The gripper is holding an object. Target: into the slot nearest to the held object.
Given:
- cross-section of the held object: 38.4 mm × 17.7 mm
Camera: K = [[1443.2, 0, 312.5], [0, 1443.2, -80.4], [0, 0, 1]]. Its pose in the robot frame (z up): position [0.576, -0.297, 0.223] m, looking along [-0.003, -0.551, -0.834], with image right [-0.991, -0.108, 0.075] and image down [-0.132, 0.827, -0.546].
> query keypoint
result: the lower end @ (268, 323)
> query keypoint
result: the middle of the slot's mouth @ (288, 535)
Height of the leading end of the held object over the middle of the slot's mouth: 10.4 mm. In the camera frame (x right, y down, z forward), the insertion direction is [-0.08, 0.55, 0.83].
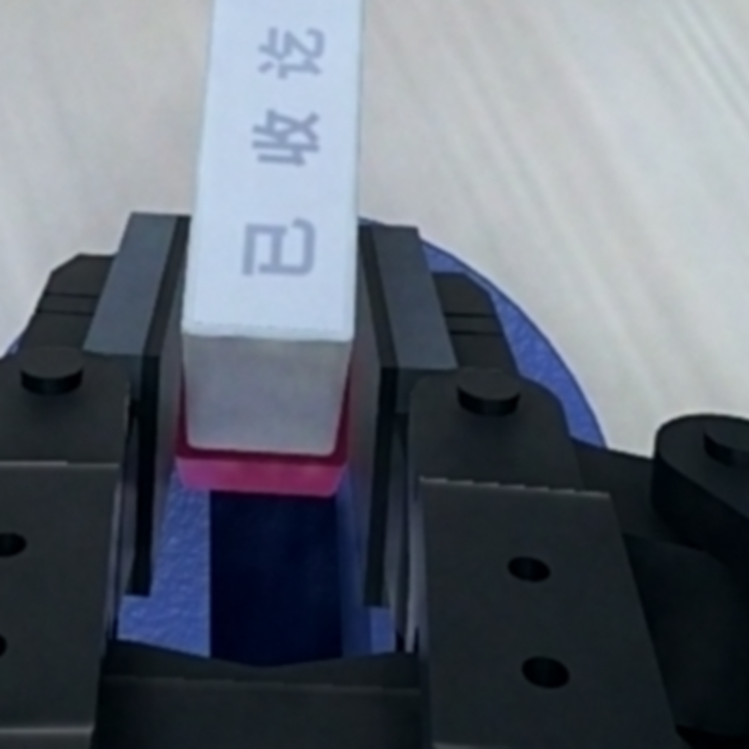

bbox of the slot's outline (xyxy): [209, 367, 376, 727]
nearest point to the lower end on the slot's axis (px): (293, 517)
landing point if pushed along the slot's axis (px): (264, 348)

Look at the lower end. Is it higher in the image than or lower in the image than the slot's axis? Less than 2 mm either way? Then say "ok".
higher

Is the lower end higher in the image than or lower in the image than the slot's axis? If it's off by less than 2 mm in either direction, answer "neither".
higher

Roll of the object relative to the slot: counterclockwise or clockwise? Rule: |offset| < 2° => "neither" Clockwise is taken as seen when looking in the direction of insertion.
clockwise

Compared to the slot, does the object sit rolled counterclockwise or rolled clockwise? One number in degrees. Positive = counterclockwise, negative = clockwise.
-4.5

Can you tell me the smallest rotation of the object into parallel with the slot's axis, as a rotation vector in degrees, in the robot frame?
[4, -1, 0]

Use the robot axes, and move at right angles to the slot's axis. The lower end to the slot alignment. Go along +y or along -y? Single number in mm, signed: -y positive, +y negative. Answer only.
-21.6

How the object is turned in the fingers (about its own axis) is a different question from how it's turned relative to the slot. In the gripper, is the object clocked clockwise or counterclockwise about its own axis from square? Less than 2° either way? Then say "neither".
neither

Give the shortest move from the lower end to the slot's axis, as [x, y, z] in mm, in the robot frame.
[-5.6, 21.6, 0.0]

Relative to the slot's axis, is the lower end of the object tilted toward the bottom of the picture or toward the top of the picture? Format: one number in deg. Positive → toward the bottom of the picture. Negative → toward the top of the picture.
-4.2

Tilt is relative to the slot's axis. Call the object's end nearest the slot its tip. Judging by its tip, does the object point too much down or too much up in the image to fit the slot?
up

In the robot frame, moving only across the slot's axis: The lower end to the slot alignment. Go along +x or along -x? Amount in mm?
-x, 5.6 mm

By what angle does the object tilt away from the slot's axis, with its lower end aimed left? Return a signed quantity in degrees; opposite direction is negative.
-1.9

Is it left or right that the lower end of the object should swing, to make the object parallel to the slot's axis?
left
